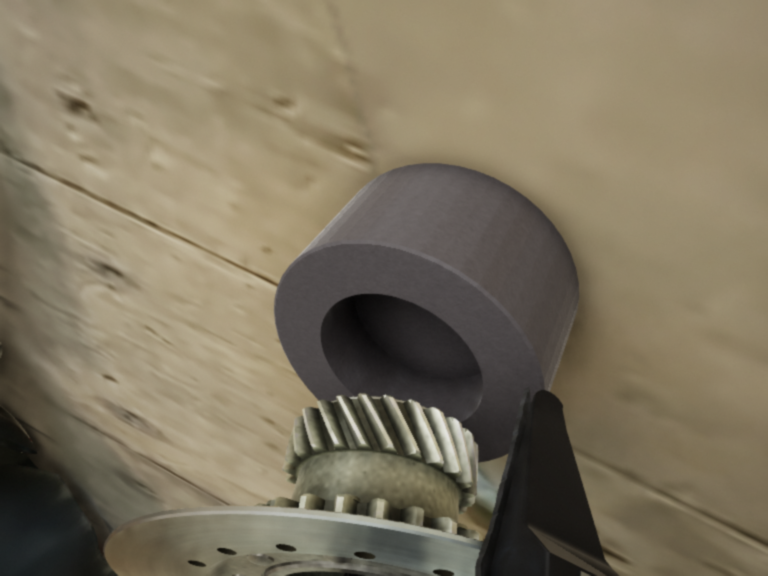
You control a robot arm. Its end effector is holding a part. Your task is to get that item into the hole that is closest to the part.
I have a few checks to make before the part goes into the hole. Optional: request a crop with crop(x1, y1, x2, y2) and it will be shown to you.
crop(170, 146, 600, 576)
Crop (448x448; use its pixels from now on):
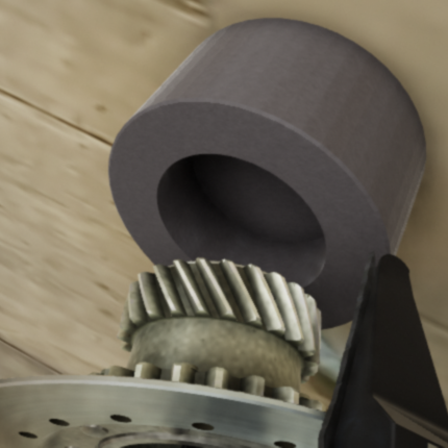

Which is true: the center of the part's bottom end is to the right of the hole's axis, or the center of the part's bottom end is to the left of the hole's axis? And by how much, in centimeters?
right, 0.7 cm

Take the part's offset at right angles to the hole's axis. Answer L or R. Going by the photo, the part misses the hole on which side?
R

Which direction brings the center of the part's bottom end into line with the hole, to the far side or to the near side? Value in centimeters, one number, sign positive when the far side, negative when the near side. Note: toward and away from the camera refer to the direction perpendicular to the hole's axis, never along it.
-0.4

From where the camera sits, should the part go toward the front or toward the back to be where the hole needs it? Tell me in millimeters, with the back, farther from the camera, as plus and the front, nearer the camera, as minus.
-4 mm

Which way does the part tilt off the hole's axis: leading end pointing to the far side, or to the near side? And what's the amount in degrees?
near side, 5 degrees

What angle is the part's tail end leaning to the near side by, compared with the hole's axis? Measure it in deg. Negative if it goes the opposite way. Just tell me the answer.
-5

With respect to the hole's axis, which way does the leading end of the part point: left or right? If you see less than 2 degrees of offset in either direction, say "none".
left

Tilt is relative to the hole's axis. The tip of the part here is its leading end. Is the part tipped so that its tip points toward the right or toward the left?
Its tip points toward the left.

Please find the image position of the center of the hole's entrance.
[237, 228]

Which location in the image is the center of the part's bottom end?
[224, 302]

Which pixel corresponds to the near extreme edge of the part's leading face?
[254, 259]

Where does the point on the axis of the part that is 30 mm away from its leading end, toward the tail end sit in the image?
[206, 427]

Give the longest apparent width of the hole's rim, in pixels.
185 px

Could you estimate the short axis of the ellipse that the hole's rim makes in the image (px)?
117 px

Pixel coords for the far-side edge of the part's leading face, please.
[200, 336]

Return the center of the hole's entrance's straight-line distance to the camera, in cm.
17.5 cm

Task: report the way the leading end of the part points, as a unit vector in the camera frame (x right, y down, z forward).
[0.14, -0.76, 0.63]

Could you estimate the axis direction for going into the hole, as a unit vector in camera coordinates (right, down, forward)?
[0.42, -0.58, 0.70]

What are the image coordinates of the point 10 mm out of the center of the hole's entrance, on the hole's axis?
[221, 254]

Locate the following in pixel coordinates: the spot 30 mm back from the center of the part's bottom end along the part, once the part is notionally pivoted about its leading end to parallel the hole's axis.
[166, 406]

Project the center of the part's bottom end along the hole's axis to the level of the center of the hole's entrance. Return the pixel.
[254, 249]
